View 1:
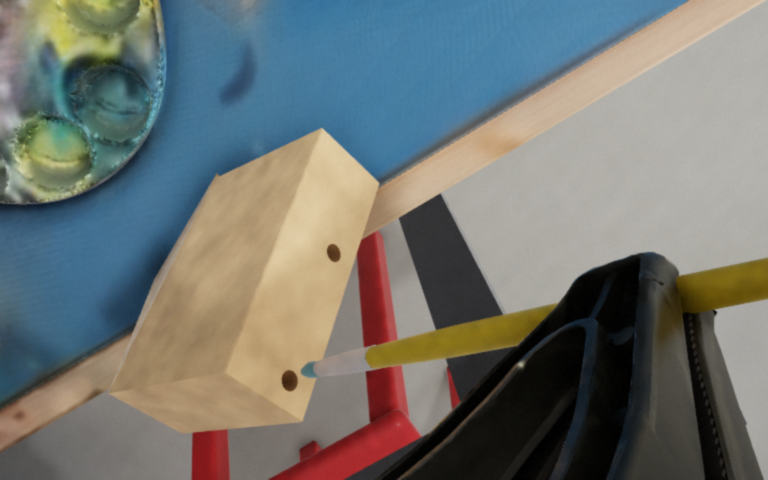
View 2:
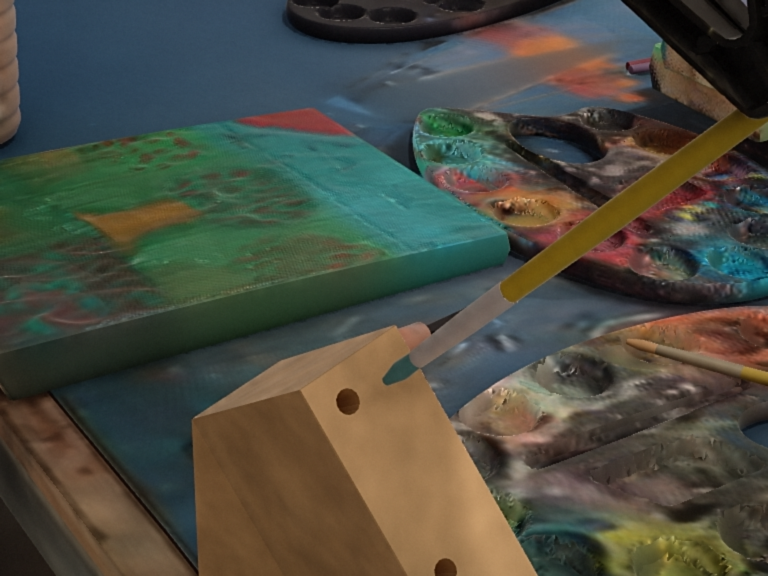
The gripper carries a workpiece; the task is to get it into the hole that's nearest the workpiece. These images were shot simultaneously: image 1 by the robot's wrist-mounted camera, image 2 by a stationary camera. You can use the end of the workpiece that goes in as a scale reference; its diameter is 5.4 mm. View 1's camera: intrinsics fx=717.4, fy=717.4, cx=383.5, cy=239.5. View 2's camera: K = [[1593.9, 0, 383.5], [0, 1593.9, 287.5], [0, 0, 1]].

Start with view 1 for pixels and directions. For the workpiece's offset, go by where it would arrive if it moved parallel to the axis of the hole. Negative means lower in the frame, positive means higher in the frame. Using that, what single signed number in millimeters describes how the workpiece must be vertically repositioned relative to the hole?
-1.9 mm

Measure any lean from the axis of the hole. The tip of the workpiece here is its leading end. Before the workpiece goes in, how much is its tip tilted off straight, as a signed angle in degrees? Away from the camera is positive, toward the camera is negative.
+20.4°

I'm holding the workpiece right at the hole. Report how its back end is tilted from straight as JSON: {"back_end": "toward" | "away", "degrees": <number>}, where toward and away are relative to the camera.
{"back_end": "toward", "degrees": 20.4}

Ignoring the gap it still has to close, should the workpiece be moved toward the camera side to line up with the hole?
No

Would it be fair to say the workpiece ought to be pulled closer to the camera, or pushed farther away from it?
pushed
